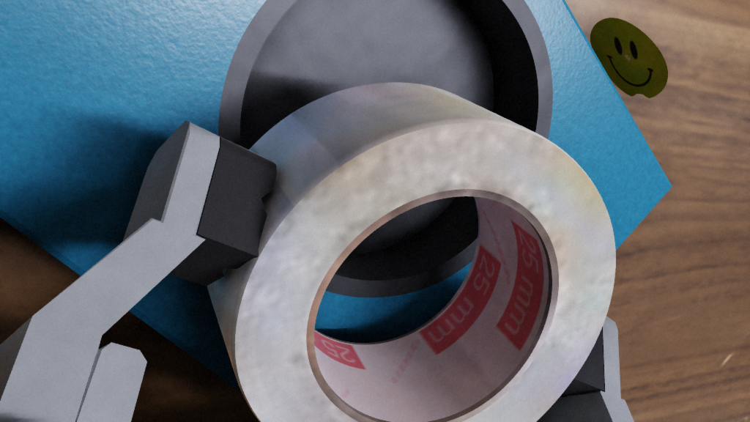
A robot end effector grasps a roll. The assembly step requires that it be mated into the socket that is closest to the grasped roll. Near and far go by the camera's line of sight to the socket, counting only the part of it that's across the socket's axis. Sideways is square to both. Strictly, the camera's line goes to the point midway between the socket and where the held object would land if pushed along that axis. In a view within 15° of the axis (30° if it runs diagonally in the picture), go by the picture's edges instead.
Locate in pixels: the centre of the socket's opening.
(403, 125)

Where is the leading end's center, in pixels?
(379, 245)

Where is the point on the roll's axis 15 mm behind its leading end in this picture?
(408, 279)

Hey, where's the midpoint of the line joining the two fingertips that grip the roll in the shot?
(413, 237)

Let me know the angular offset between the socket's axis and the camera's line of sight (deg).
30°

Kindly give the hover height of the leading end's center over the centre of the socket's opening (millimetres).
11.2 mm

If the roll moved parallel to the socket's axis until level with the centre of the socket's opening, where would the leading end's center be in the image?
(355, 227)

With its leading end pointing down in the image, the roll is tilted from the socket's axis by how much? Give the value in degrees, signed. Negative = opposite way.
-7

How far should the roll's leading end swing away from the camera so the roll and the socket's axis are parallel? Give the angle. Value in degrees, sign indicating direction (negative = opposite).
-3

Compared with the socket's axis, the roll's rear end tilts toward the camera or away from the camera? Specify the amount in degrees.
Toward, 3°

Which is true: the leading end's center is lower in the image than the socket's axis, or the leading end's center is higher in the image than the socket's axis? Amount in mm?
Lower, 23.6 mm

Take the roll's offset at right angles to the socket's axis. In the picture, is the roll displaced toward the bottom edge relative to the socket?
Yes
